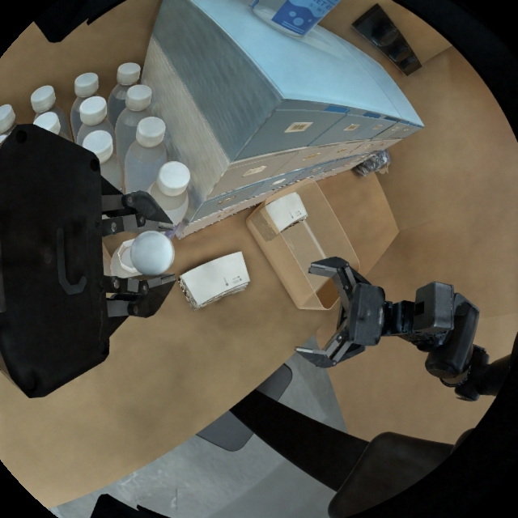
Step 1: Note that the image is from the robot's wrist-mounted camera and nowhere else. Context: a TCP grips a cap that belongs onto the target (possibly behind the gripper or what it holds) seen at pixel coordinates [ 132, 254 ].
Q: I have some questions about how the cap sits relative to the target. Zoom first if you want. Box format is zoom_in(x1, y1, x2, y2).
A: zoom_in(90, 190, 220, 320)
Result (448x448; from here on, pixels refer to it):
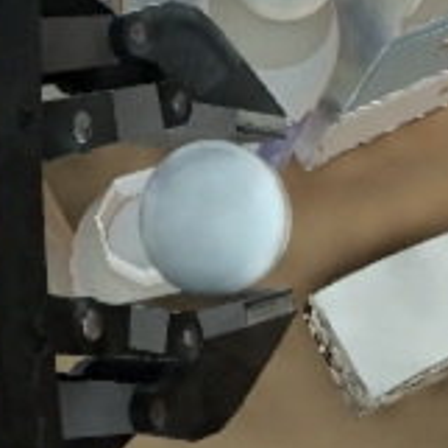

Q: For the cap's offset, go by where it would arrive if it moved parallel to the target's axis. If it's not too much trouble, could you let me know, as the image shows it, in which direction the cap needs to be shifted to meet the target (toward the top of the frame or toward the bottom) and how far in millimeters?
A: Toward the top of the frame, 1.1 mm

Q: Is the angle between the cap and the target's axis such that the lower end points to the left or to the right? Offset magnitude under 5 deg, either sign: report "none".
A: Right

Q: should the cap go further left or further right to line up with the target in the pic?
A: further left

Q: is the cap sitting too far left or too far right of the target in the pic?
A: too far right

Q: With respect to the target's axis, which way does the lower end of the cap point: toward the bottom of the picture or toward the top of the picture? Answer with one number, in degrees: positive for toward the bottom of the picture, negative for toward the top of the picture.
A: -14

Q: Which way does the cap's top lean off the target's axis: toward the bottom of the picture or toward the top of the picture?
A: Down

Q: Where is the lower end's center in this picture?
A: x=221, y=218

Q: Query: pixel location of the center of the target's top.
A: x=148, y=221

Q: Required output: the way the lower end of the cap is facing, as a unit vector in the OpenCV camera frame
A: [-0.33, -0.03, 0.94]

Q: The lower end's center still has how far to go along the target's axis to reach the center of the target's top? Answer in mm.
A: Can't tell exactly from nearly end-on: roughly 11 to 32 mm. A look from the side would help.

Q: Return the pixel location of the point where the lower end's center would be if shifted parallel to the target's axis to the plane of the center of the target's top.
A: x=216, y=234
